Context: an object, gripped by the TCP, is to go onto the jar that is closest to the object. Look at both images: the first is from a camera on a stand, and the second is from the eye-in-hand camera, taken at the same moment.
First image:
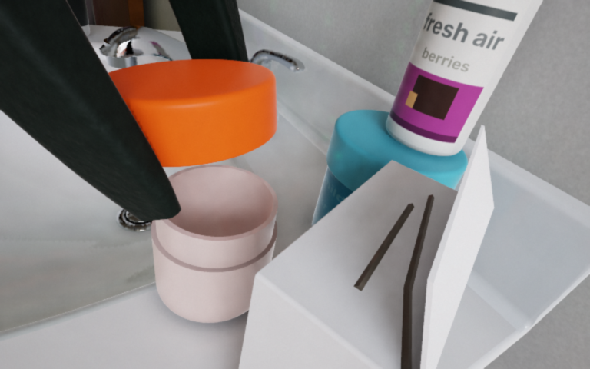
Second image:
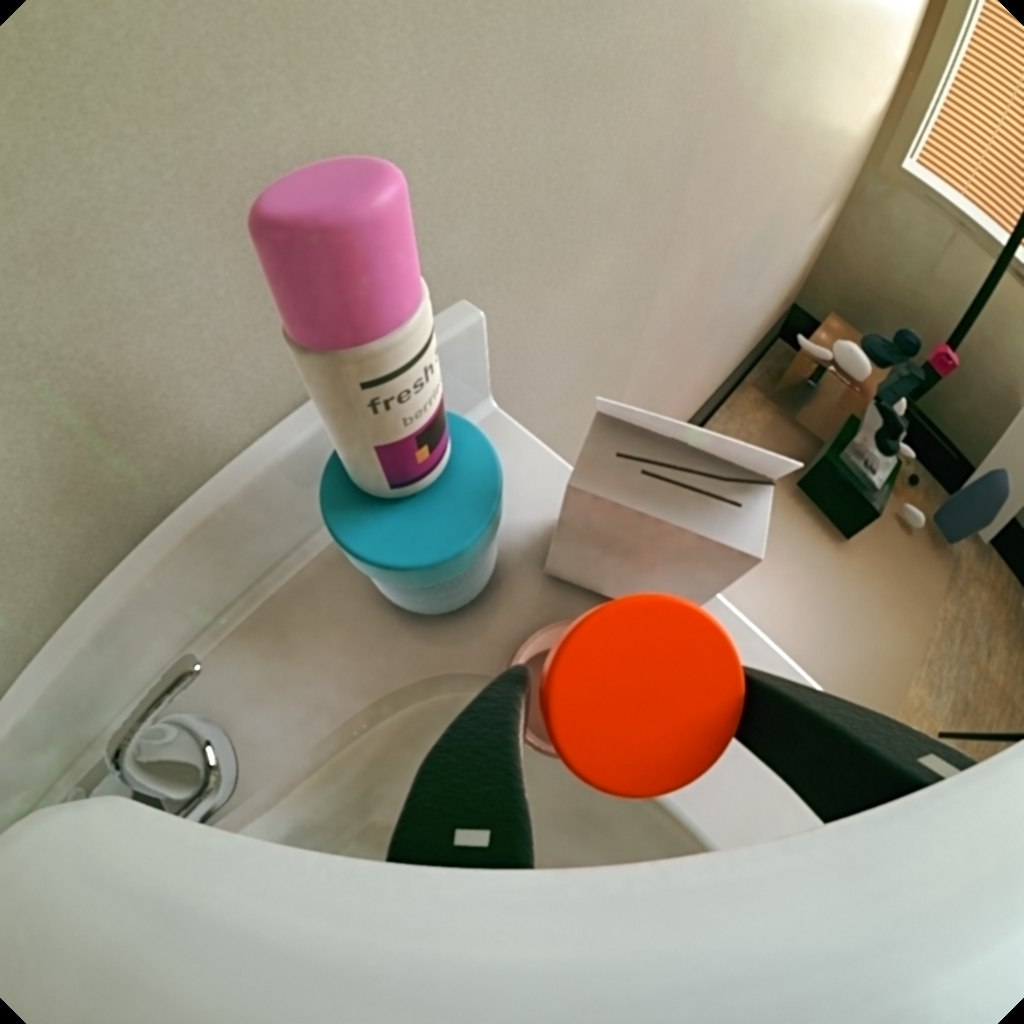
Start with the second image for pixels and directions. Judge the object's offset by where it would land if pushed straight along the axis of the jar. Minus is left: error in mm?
11 mm

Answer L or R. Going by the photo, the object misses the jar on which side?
R

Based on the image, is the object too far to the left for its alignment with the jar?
No

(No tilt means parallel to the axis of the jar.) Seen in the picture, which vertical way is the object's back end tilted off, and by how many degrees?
Down, 11°

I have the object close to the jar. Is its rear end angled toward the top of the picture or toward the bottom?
Bottom

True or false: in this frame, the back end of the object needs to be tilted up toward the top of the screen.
True

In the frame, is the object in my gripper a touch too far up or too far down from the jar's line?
down

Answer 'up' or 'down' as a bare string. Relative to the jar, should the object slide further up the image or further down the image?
up

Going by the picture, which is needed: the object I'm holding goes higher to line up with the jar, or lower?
higher
